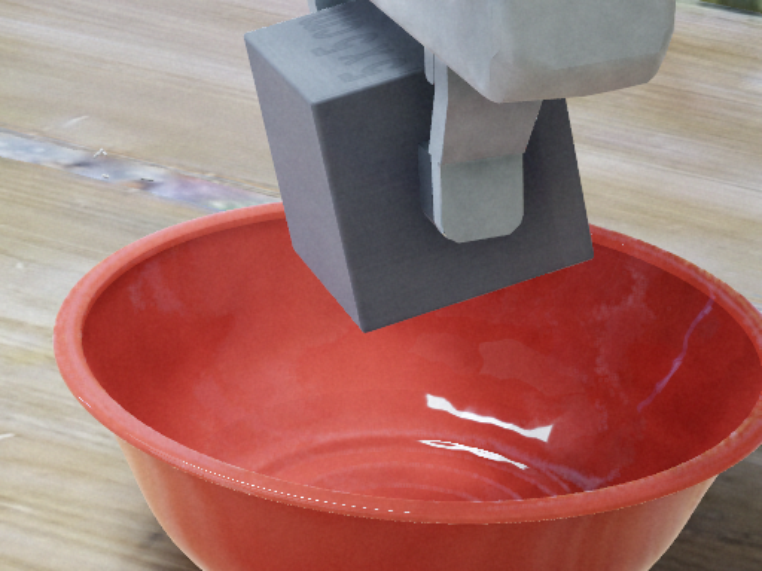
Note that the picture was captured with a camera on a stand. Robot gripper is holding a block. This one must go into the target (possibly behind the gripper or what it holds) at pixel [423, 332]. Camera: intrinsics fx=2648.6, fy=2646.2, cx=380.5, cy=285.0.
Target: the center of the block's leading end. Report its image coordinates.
[439, 254]
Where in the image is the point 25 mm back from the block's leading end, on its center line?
[418, 151]
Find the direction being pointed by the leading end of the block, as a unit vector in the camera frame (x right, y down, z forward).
[0.20, 0.89, 0.42]
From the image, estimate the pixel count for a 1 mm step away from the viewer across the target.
1.9
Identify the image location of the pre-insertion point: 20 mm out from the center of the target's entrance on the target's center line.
[428, 250]
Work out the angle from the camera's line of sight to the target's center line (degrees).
65
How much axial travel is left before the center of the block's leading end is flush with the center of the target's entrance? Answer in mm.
18.4 mm
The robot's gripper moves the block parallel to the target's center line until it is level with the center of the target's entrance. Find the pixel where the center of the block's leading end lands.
[434, 330]
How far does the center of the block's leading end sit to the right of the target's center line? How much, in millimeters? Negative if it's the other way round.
2.5
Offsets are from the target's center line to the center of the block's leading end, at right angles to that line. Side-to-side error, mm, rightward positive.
2.5 mm
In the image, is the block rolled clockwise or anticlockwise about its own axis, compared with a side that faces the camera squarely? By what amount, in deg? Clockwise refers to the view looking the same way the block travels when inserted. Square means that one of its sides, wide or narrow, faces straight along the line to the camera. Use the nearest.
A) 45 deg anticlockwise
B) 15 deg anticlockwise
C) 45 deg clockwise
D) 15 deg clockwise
B
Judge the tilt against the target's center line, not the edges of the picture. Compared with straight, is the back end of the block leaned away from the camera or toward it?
Toward the camera
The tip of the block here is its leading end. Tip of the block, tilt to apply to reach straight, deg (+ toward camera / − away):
2°
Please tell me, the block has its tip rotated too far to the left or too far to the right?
Too far to the right.
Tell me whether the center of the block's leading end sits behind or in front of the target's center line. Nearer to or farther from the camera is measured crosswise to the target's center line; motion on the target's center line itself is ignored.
behind
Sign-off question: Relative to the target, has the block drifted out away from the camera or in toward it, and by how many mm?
Out away from the camera, 1.9 mm
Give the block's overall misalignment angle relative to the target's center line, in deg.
14
